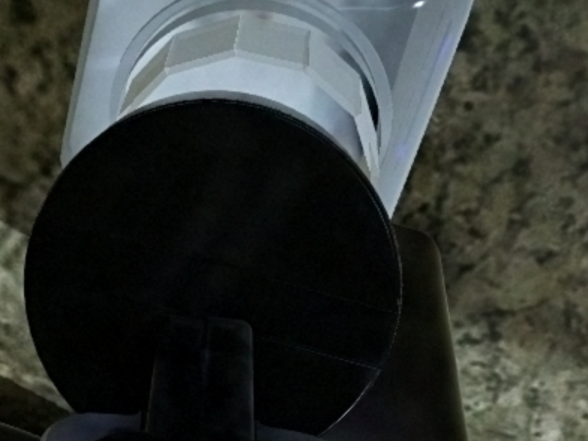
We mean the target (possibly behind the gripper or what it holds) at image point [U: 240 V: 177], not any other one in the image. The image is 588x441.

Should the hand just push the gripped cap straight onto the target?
No. Tilt the gripped cap's back end 20° further from the camera, pivoting on its leading end. Move the gripped cap 2.2 mm to the right and 1.9 mm nearer to the camera. Then guide it straight on.
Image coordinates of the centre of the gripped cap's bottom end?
(213, 261)
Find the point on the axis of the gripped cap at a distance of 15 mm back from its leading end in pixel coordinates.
(210, 282)
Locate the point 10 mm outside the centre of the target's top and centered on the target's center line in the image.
(236, 204)
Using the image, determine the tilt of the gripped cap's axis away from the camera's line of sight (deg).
12°
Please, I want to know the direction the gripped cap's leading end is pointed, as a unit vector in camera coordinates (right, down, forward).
[0.08, -0.19, 0.98]
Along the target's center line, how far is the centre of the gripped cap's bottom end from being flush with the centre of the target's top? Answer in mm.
26.3 mm
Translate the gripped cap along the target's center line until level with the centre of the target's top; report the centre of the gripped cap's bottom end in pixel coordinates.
(226, 184)
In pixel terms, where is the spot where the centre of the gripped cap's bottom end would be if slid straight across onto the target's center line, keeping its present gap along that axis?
(228, 253)
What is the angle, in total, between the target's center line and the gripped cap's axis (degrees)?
20°
